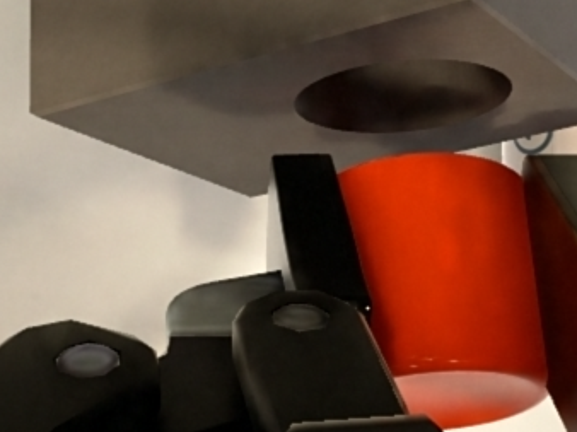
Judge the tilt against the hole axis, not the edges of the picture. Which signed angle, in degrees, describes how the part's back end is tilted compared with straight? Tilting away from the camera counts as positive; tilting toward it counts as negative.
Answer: -9°
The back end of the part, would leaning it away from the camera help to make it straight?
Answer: Yes
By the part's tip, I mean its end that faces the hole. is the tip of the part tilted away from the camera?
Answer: yes
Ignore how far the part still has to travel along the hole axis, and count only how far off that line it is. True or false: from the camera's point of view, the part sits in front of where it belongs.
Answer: True
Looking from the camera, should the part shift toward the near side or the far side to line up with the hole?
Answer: Far side
